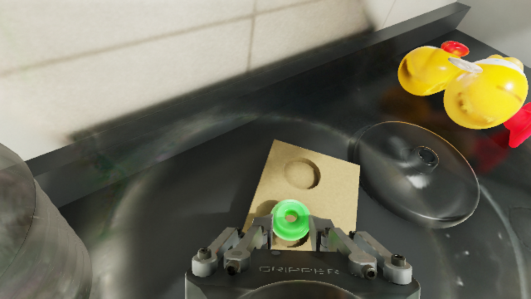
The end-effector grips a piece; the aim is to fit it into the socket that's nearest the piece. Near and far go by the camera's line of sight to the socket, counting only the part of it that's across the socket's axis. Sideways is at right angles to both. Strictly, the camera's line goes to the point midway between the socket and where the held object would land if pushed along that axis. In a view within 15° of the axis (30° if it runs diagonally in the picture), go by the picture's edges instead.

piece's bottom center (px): (290, 220)
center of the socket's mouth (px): (289, 225)
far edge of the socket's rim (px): (297, 207)
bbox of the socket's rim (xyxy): [267, 205, 311, 247]
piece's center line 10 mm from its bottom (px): (290, 216)
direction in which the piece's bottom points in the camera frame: [0.04, 0.53, 0.85]
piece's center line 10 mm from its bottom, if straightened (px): (292, 215)
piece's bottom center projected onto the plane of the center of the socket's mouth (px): (287, 227)
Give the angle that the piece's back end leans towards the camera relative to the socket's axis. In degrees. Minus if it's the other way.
11
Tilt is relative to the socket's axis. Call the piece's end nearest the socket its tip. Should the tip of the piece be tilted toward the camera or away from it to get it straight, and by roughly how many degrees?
Toward the camera, 11°
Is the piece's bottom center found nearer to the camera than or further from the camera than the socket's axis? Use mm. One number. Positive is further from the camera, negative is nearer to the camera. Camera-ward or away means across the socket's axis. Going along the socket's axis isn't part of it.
-2.9
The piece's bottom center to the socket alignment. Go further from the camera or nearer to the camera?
further
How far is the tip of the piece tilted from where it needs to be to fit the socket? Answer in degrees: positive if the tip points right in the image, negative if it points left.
+6°
